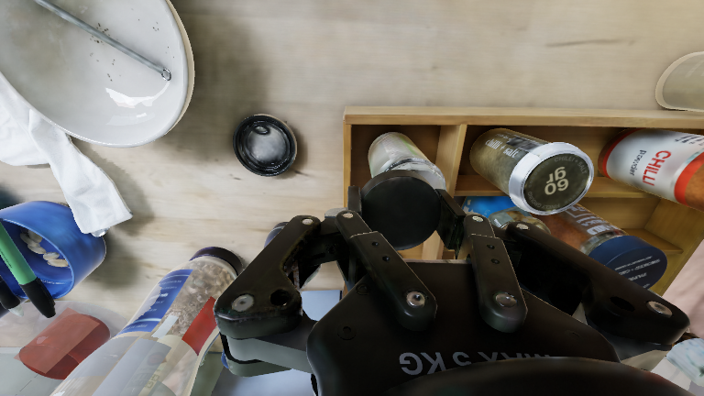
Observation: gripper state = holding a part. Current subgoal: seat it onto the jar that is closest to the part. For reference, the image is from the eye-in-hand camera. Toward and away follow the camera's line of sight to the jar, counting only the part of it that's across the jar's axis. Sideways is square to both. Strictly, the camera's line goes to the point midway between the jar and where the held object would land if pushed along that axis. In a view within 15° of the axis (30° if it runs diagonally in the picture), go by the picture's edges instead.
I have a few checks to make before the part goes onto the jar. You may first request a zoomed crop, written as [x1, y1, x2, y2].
[310, 100, 510, 300]
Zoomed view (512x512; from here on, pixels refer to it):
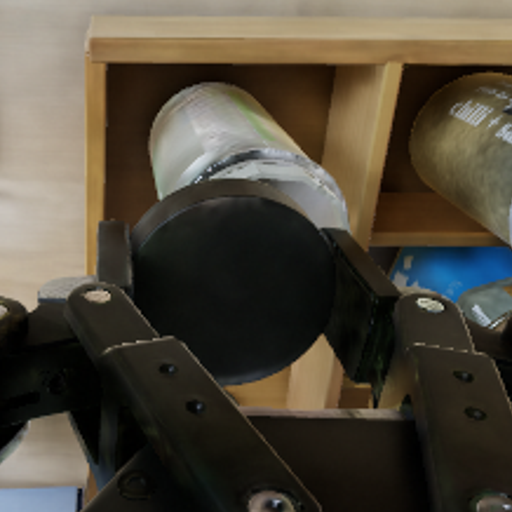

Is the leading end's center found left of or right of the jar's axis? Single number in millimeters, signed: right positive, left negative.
-12.1

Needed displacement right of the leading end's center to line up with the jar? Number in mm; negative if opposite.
12.1

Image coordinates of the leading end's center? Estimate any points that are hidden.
x=220, y=274

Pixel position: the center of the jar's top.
x=265, y=255

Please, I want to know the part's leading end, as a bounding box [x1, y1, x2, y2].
[119, 177, 322, 360]

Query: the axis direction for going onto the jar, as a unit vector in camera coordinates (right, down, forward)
[-0.01, -0.43, 0.90]

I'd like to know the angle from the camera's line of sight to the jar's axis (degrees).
28.8°

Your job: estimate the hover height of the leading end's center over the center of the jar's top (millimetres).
6.0 mm

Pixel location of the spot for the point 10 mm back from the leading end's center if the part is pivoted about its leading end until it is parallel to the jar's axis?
x=227, y=294

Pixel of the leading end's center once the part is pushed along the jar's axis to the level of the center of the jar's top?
x=216, y=264
